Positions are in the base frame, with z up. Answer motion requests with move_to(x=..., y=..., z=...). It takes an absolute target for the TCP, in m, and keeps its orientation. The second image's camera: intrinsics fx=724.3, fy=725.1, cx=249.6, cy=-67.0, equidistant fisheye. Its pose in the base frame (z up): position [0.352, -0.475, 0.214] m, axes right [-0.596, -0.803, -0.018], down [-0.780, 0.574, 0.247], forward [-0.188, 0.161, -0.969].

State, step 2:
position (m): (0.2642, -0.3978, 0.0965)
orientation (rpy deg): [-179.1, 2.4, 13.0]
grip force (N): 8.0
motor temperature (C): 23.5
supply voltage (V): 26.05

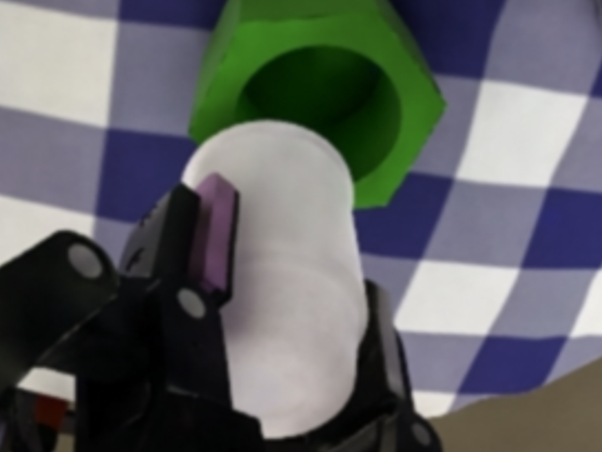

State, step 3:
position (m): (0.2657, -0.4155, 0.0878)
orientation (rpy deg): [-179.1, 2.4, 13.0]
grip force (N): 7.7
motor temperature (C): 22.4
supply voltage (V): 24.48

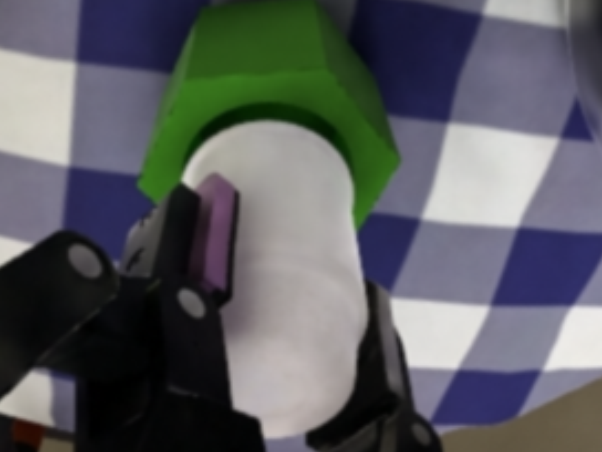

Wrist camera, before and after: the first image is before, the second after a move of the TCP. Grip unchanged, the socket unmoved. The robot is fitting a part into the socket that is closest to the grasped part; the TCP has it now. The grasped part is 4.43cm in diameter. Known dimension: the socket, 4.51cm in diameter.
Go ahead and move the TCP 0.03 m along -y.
move_to(x=0.2657, y=-0.4455, z=0.0878)
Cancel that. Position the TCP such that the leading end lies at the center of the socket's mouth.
move_to(x=0.2672, y=-0.4171, z=0.0817)
